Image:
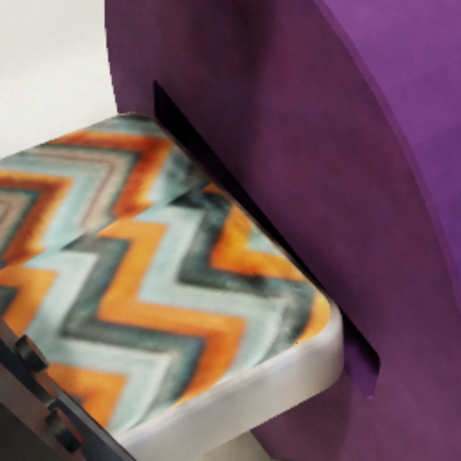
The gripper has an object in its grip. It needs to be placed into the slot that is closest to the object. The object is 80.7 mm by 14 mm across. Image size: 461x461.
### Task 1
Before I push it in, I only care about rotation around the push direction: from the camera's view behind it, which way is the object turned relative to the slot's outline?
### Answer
Counterclockwise
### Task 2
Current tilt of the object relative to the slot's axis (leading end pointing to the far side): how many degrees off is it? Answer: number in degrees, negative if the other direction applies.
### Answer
-1
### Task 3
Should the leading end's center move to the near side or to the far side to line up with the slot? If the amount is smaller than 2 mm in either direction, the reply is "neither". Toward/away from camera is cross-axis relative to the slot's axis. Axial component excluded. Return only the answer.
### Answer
neither
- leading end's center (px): [239, 223]
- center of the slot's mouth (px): [253, 227]
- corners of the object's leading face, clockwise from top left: [149, 107], [349, 311], [350, 367], [158, 159]
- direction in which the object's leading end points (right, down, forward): [0.85, -0.37, 0.38]
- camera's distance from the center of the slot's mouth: 20.1 cm
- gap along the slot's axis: 2.5 mm
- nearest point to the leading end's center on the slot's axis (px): [242, 232]
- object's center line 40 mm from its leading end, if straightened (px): [49, 309]
